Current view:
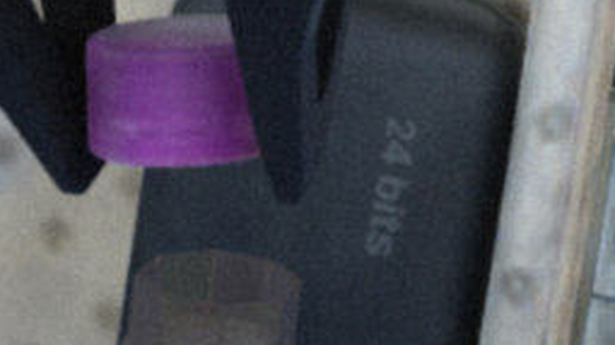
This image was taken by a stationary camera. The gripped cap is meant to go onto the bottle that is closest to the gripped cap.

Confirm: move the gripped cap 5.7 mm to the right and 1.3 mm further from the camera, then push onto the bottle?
Not yet. Swing the gripped cap's rear end 9 deg to the right and 3 deg nearer to the camera, pivoting on its lower end. Then make that move, and push it straight on.
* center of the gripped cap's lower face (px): [195, 141]
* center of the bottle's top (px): [219, 277]
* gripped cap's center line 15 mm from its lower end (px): [190, 43]
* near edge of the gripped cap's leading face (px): [190, 167]
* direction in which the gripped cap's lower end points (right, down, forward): [0.00, 0.98, 0.19]
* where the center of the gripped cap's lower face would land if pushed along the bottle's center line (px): [180, 277]
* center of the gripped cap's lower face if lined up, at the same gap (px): [235, 142]
